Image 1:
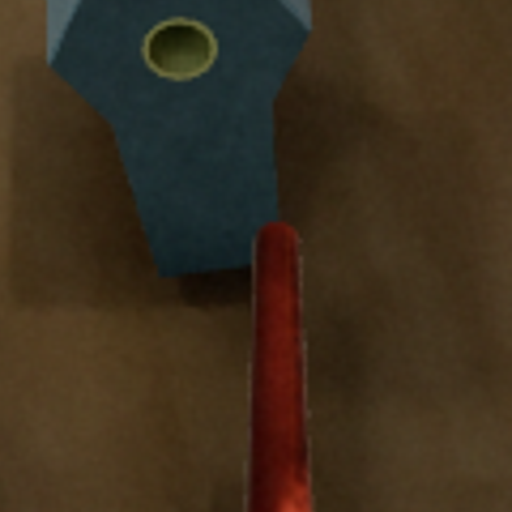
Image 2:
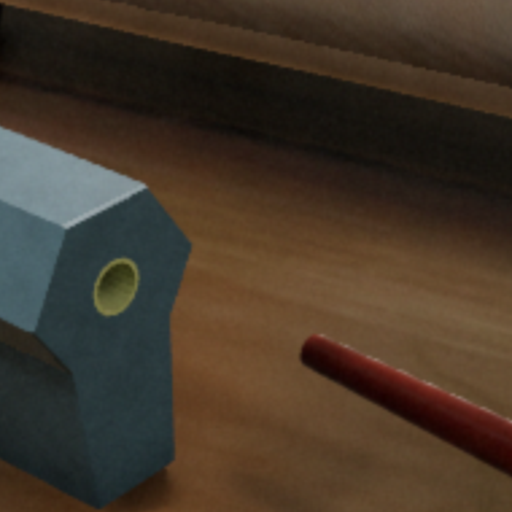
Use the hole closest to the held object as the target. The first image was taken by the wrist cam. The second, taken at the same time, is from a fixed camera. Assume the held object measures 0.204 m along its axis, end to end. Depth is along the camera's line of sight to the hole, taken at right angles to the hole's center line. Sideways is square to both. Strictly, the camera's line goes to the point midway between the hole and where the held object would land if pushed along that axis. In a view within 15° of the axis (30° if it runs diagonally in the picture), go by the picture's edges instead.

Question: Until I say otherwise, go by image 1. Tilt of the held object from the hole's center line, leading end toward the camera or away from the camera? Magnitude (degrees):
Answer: 0°
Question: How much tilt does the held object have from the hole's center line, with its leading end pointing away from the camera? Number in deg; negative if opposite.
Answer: 0
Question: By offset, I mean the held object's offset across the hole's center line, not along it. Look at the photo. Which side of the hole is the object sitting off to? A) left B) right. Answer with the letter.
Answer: B
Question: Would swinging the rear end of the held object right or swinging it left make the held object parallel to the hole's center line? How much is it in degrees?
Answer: right, 4°
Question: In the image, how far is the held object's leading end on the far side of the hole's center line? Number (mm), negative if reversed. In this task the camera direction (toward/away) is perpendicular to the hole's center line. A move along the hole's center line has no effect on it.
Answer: 3
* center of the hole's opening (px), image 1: (179, 49)
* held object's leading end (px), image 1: (276, 232)
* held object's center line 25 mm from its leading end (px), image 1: (275, 472)
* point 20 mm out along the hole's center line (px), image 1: (190, 212)
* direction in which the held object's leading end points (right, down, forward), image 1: [-0.01, -0.70, 0.71]
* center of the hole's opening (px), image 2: (116, 287)
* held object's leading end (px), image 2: (306, 347)
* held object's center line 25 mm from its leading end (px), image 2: (491, 441)
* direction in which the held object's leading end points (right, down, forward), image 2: [-0.78, -0.28, 0.56]
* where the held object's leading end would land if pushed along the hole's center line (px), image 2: (164, 286)
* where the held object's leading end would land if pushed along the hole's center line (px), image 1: (260, 67)
